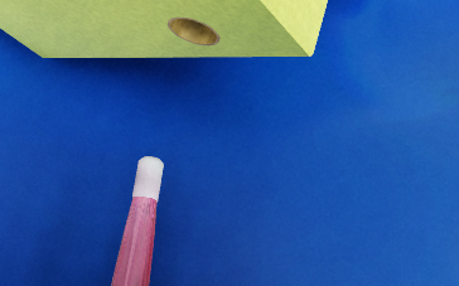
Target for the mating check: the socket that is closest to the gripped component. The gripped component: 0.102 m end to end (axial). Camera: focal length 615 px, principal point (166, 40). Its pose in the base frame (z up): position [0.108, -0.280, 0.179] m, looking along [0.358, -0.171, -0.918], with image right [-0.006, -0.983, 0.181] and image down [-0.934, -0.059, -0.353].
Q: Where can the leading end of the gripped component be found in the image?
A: (152, 158)
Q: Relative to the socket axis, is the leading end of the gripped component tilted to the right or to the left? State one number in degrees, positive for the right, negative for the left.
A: -10
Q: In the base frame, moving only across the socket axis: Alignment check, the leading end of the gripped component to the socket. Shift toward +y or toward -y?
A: +y
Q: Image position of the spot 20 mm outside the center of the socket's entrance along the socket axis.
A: (162, 115)
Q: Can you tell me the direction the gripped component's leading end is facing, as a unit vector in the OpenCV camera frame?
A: [0.16, -0.87, 0.46]
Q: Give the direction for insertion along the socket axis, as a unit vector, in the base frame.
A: [0.94, -0.34, 0.00]
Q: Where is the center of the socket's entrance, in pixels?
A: (193, 31)
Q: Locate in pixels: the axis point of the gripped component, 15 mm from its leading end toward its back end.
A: (138, 235)
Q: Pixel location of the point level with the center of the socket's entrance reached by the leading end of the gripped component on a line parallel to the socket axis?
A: (197, 32)
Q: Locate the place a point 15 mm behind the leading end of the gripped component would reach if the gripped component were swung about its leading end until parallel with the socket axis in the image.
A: (125, 232)
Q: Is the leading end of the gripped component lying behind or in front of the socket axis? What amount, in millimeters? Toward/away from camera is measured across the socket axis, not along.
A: 0.2 mm in front
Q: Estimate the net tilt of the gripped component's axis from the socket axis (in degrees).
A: 11
